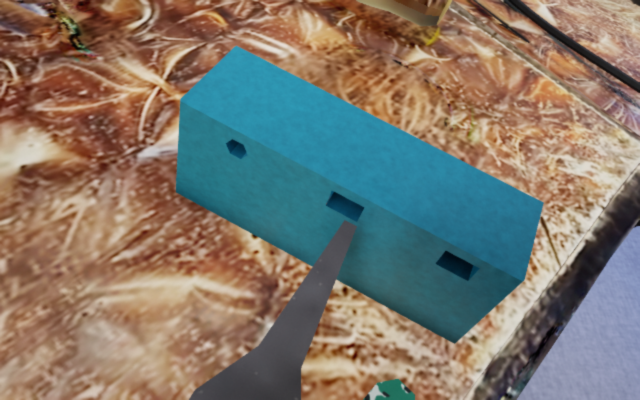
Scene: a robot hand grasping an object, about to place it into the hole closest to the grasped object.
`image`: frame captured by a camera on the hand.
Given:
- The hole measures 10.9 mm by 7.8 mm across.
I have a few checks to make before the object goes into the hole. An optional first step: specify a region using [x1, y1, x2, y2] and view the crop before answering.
[300, 150, 410, 260]
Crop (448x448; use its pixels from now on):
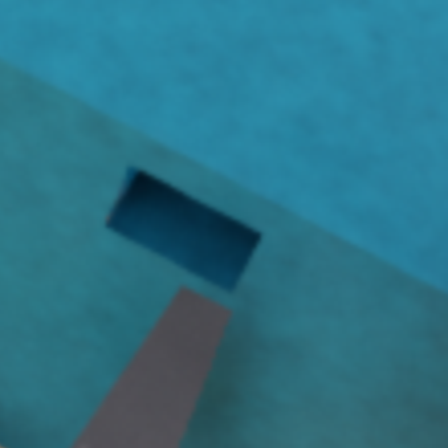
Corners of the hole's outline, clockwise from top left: [129, 164], [262, 234], [232, 293], [104, 225]
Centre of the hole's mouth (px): [181, 230]
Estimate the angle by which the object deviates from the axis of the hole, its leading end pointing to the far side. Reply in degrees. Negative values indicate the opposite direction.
6
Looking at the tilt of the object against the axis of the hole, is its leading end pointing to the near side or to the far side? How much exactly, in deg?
6 deg to the far side
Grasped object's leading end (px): [196, 320]
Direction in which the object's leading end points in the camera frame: [0.37, -0.61, 0.70]
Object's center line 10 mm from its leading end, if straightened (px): [140, 421]
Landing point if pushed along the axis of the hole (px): [232, 255]
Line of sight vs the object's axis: 47 deg
